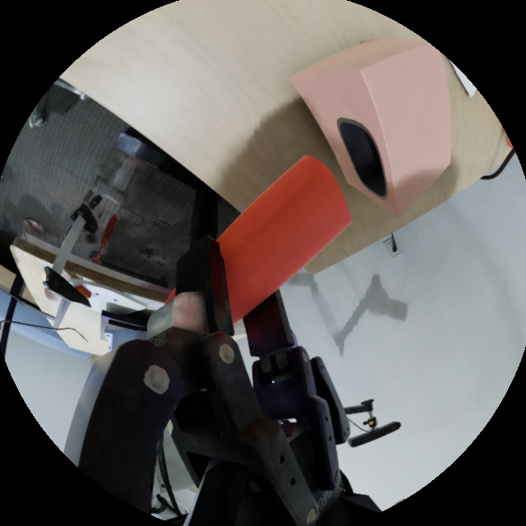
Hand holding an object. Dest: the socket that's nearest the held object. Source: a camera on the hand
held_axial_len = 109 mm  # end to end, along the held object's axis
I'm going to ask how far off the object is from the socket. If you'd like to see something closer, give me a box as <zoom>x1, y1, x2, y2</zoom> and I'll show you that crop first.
<zoom>140, 50, 410, 320</zoom>
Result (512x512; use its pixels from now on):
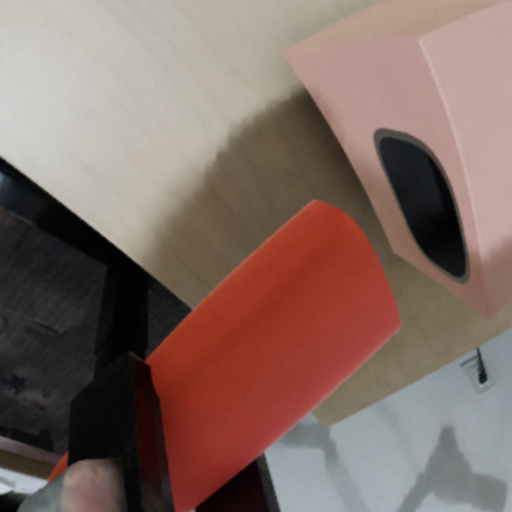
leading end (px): (361, 269)
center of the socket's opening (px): (426, 212)
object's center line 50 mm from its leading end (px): (206, 414)
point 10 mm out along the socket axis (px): (400, 234)
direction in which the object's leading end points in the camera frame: [0.72, -0.67, -0.19]
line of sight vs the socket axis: 62 deg
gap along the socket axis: 24.6 mm
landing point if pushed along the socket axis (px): (430, 211)
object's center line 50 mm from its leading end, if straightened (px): (205, 405)
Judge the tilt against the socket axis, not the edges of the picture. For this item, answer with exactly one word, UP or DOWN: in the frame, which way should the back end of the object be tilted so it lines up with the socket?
UP
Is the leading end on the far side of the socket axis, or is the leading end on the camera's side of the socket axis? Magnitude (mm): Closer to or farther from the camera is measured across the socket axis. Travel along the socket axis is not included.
camera's side, 2.2 mm
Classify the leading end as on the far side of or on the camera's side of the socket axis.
camera's side
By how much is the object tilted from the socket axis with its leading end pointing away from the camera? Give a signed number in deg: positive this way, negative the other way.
5
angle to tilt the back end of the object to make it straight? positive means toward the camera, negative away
-5°
